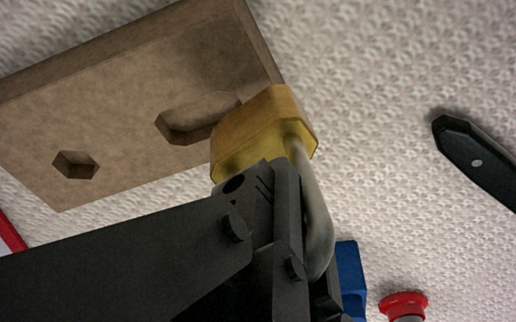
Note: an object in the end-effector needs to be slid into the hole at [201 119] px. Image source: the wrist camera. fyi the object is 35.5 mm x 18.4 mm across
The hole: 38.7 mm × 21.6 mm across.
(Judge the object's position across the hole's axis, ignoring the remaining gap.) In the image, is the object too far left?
No
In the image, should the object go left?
Yes
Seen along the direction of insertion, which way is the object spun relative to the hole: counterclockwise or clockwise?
It's spun counterclockwise.
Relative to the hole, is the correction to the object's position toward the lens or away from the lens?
Away from the lens
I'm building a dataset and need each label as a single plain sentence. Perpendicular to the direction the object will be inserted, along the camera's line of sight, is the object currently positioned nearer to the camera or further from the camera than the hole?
It is positioned nearer to the camera.
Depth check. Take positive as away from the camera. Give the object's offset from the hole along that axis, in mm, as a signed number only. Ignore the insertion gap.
-16.7
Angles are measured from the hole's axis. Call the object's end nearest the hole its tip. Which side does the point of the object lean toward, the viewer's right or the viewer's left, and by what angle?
The viewer's left, 2°
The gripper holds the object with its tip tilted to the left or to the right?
The tip is tilted to the left.
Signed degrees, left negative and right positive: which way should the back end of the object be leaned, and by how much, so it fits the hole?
-2°
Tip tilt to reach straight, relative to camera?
18° toward the camera.
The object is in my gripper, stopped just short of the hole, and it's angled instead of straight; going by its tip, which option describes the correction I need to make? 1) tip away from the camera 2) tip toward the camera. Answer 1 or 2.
2
